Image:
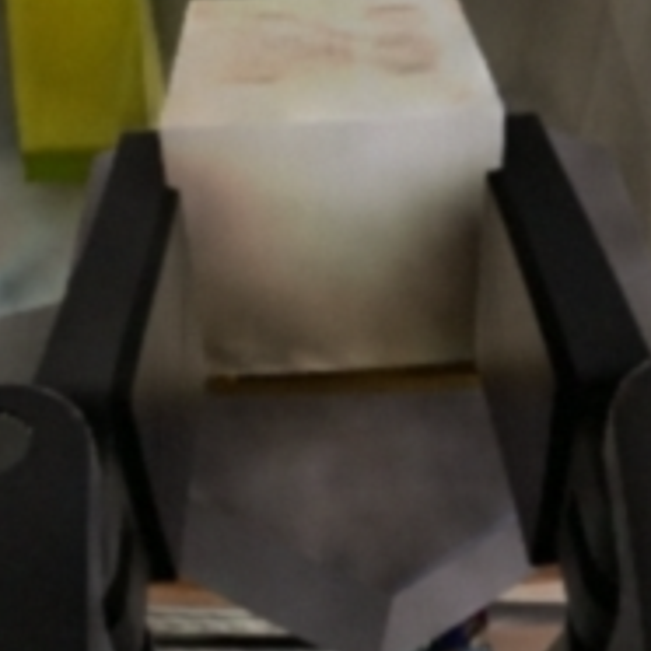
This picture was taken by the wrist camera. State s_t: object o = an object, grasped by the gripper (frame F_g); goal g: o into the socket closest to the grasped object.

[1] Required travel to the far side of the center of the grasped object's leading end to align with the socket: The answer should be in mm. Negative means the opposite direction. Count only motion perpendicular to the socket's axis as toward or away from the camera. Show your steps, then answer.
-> Leading end at (336, 282), socket at (366, 268)
Gap along the axis ≈ 11.9 mm
Pushed straight in, it lands at (334, 346)
Its miss has a component of 80.1 px to the near side
Scale that way ≈ 6.33 px/mm
Offset = 80.1 / 6.33 = 12.7 mm
Answer: 12.7
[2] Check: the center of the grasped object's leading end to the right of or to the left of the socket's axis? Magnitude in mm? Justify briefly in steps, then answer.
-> Leading end at (336, 282), socket at (366, 268)
Gap along the axis ≈ 11.9 mm
Pushed straight in, it lands at (334, 346)
Its miss has a component of 28.1 px left
Scale that way ≈ 8.25 px/mm
Offset = 28.1 / 8.25 = 3.4 mm
Answer: left, 3.4 mm
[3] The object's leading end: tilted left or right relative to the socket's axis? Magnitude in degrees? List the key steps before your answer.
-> Leading end at (336, 282)
20 mm back along its center line: (329, 122)
If it were straight, that would be at (341, 144)
The difference has a component of 14.4 px left
At about 10.44 px/mm, that's 14.4 / 10.44 = 1.4 mm
Its tail end leans asin(1.4 / 20) = 4° that way, so its leading end points right
Answer: right, 4°
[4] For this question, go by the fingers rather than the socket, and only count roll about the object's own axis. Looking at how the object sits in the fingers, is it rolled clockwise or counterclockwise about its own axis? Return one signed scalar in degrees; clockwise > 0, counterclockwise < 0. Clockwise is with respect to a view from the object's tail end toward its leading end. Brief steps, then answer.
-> Across its leading end, its midline runs from (205, 287) to (467, 272)
Square in the fingers, that would run from (205, 287) to (467, 273)
So it's rolled about 0°
Answer: 0
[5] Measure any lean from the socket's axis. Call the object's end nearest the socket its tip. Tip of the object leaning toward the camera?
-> Yes
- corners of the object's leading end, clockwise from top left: (213, 214), (448, 200), (489, 361), (196, 378)
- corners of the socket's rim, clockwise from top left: (235, 177), (479, 172), (523, 371), (225, 380)
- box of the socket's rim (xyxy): [225, 172, 523, 380]
